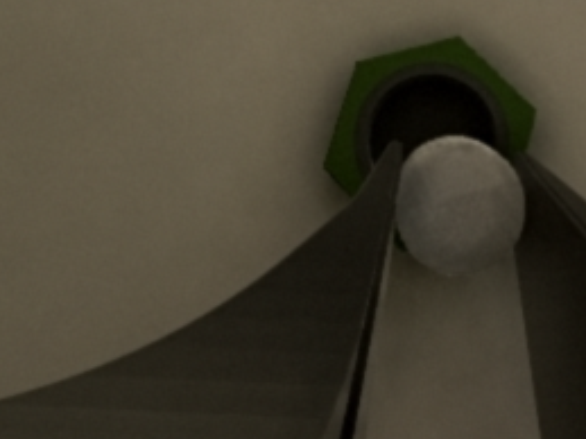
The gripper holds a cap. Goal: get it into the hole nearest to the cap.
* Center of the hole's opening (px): [431, 137]
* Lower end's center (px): [454, 196]
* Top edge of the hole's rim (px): [431, 73]
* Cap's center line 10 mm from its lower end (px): [459, 205]
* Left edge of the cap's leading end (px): [394, 197]
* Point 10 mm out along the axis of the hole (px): [432, 133]

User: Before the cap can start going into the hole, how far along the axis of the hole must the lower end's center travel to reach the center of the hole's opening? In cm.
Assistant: Hard to tell from nearly end-on: about 0.70 to 2.20 cm. A side view would help.
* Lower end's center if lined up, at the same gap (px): [432, 133]
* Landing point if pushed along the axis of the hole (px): [452, 196]

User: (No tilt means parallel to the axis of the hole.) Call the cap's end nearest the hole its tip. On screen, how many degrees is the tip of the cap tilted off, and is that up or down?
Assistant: 11°, up

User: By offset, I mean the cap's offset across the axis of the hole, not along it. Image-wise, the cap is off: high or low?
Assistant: Low

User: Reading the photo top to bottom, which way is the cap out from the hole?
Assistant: Toward the bottom
